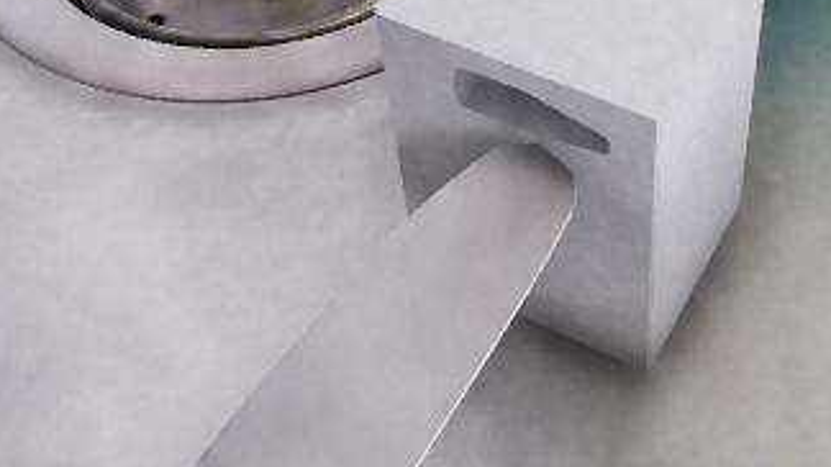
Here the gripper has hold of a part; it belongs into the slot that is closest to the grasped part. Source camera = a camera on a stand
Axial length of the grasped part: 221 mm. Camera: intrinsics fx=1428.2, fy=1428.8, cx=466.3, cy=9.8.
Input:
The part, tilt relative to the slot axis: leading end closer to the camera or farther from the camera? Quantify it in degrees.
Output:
0°

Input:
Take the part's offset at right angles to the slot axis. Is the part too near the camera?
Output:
No

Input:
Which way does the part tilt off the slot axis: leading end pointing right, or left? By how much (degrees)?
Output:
Right, 1°

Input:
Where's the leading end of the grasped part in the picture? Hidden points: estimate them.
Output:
(545, 148)

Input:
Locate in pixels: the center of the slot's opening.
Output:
(529, 113)

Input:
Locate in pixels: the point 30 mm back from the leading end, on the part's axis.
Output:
(402, 354)

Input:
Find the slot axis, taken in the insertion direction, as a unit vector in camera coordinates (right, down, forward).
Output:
[0.50, -0.64, 0.59]

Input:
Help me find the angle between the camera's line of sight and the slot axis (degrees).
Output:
56°

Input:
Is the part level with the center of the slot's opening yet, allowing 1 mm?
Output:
Yes

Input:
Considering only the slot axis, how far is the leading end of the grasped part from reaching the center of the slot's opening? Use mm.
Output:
0.5 mm

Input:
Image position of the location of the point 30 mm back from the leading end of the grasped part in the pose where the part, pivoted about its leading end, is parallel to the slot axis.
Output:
(405, 355)

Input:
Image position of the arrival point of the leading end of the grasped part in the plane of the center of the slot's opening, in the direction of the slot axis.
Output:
(547, 145)
